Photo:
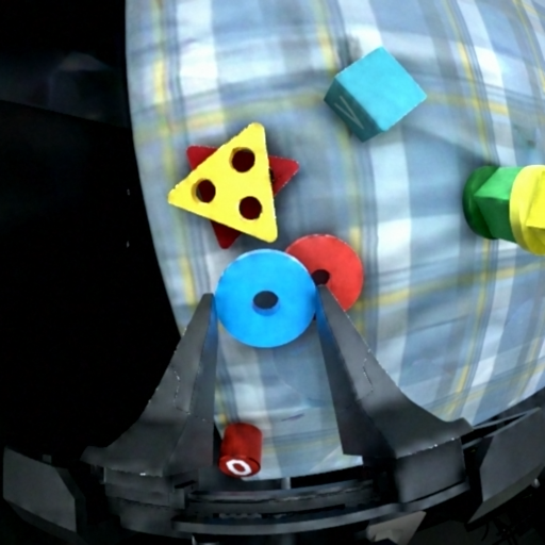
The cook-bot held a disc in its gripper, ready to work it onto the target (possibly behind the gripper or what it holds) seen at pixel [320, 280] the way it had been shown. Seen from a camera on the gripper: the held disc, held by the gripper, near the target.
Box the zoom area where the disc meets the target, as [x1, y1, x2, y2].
[110, 130, 450, 470]
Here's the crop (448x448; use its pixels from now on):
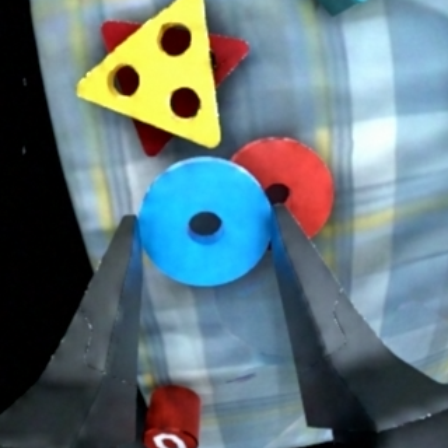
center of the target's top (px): [277, 198]
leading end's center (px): [204, 219]
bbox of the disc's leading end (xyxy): [141, 156, 268, 275]
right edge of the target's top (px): [333, 187]
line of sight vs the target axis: 20 deg
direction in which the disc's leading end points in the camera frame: [-0.05, -0.28, 0.96]
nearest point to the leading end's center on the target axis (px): [282, 209]

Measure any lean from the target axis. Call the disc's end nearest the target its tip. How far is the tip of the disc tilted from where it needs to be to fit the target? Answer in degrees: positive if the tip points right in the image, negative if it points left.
-3°

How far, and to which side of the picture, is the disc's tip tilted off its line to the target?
3° to the left

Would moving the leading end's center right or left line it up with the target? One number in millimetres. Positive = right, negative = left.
+26.9

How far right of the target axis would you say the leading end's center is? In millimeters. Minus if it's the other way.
-26.9
